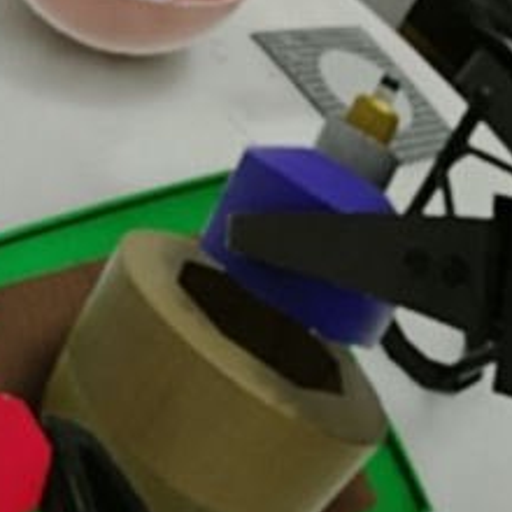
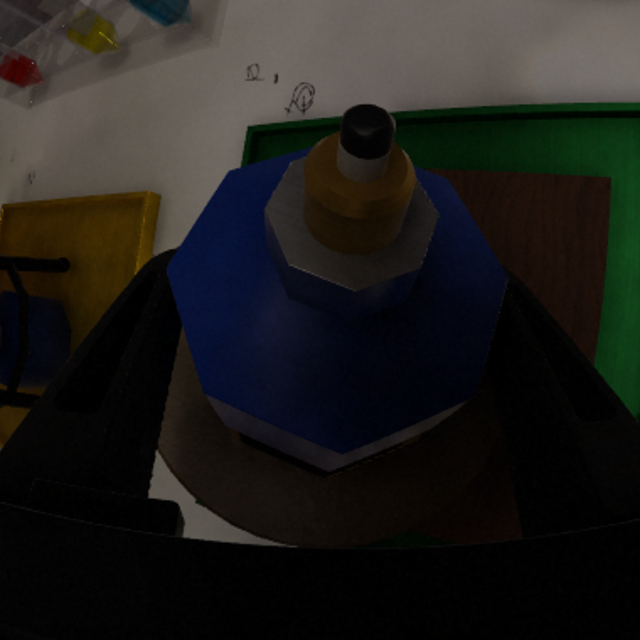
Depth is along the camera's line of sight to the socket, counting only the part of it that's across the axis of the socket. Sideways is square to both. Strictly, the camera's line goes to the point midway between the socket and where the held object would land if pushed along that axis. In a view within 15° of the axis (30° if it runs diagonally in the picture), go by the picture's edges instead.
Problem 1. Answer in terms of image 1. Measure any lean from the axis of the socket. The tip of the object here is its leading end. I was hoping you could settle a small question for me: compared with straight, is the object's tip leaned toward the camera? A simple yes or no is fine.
Yes
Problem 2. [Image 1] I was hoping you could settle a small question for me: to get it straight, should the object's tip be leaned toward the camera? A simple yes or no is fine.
No
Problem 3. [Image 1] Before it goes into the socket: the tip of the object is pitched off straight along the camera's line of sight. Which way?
Toward the lens
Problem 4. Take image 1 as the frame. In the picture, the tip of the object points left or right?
right
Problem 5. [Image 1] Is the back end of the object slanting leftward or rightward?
It slants leftward.
